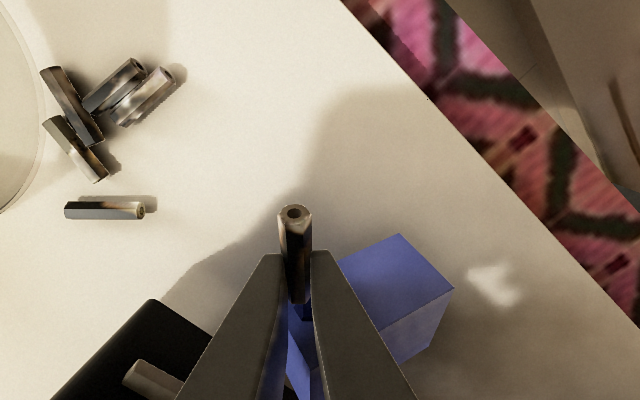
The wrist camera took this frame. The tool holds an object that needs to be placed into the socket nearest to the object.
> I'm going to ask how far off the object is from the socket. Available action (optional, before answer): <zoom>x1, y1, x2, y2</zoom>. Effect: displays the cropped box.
<zoom>200, 200, 360, 360</zoom>
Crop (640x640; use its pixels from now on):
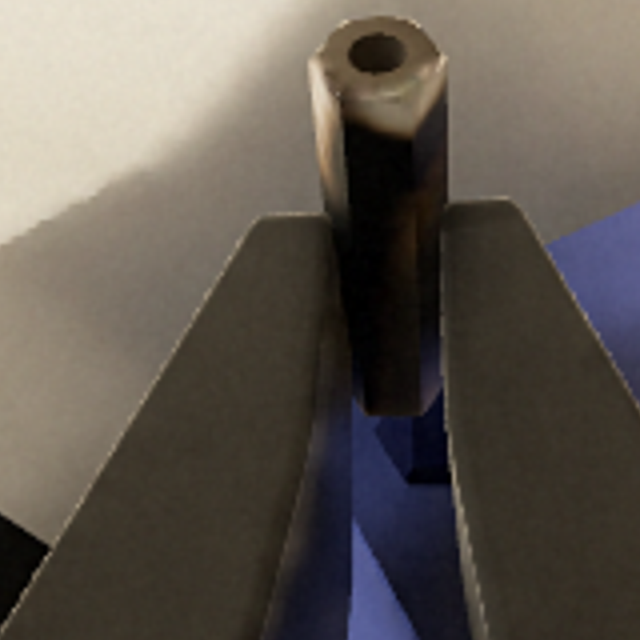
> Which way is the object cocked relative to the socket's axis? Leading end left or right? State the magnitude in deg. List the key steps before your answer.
Leading end at (395, 378)
20 mm back along its center line: (382, 143)
If it were straight, that would be at (385, 143)
The difference has a component of 3.4 px left
At about 20.55 px/mm, that's 3.4 / 20.55 = 0.2 mm
Its rear end leans asin(0.2 / 20) = 1° that way, so its leading end points right
=> right, 1°
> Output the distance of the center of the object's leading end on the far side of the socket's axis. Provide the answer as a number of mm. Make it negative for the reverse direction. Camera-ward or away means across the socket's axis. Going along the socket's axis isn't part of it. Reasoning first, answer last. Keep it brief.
Leading end at (395, 378), socket at (444, 428)
Gap along the axis ≈ 2.7 mm
Pushed straight in, it lands at (396, 404)
Its miss has a component of 25.7 px to the far side
Scale that way ≈ 14.96 px/mm
Offset = 25.7 / 14.96 = 1.7 mm
=> 1.7
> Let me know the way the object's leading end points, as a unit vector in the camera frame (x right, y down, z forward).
[-0.01, 0.75, 0.66]
